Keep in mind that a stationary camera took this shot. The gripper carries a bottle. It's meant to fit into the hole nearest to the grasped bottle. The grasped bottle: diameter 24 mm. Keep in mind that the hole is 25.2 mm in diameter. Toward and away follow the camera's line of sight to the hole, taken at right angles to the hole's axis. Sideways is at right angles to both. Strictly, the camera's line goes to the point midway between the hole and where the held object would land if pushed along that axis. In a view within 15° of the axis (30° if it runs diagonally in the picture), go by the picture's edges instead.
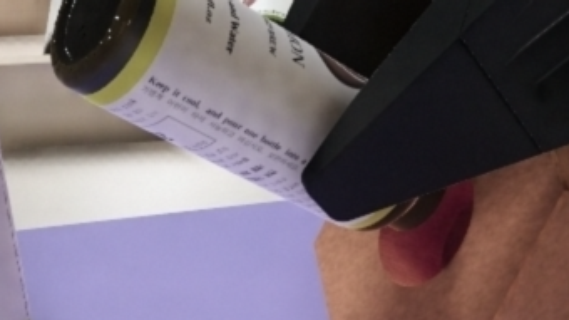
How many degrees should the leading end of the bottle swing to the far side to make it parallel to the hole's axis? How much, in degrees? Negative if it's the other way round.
-3
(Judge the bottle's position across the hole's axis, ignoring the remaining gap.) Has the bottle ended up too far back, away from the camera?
No
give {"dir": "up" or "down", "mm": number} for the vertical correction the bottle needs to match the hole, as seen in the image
{"dir": "down", "mm": 4.5}
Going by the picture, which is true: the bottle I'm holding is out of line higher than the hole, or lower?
higher
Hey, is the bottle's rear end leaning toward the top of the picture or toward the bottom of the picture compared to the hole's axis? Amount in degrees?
up, 4°
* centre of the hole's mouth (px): (424,220)
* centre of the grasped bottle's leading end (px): (414,188)
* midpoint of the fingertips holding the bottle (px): (286,149)
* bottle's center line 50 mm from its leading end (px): (196,68)
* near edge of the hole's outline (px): (464,238)
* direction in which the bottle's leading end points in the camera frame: [0.73, 0.29, 0.62]
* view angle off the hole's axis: 52°
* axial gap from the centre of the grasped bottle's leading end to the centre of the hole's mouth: 5.9 mm
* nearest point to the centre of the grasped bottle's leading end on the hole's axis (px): (400,209)
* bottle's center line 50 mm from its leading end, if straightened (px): (180,84)
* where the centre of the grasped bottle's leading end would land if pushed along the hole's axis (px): (438,199)
